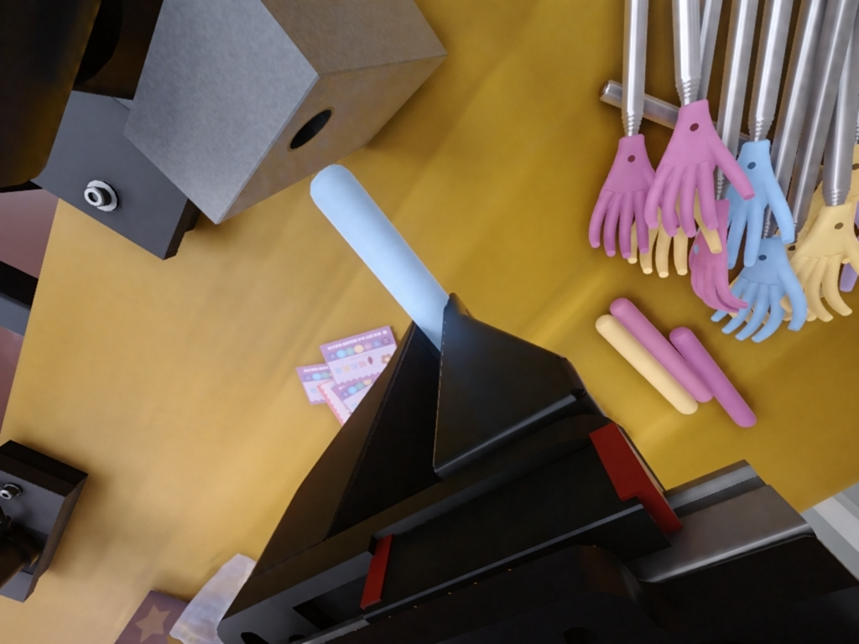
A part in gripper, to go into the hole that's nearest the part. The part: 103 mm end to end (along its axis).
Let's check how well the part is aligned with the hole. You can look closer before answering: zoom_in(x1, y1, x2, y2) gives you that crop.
zoom_in(170, 60, 420, 310)
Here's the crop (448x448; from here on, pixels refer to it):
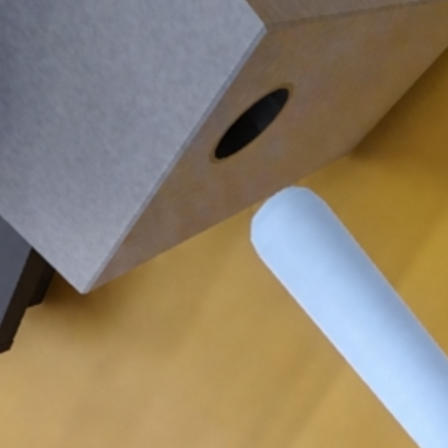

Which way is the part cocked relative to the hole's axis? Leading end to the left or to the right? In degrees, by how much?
1 deg right

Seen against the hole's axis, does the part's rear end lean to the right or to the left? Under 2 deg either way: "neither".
neither

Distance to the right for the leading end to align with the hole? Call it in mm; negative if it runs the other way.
5.8

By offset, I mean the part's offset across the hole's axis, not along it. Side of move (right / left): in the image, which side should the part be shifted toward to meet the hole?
Right

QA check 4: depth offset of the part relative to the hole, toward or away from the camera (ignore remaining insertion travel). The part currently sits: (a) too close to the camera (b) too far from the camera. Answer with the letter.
a

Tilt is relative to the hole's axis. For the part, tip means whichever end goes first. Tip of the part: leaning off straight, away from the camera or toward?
Away

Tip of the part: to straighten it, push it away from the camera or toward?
Toward
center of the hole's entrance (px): [252, 124]
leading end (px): [269, 201]
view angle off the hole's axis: 76 deg
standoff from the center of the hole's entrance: 11.9 mm
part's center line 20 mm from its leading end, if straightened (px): [356, 302]
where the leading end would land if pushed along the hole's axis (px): [212, 134]
